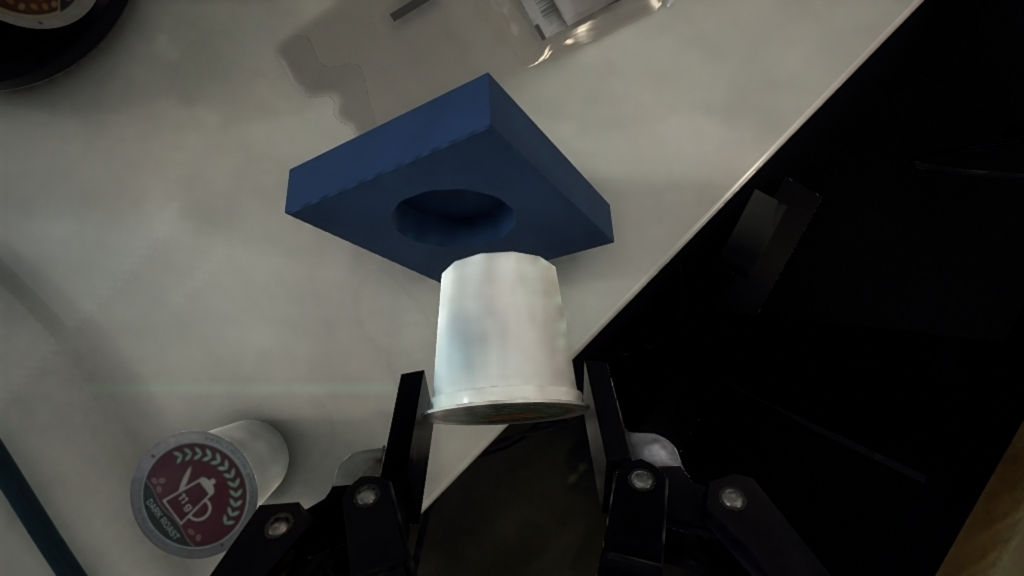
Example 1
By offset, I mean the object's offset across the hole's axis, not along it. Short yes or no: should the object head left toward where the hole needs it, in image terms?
Yes
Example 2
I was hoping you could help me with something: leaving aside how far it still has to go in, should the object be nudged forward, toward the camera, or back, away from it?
forward
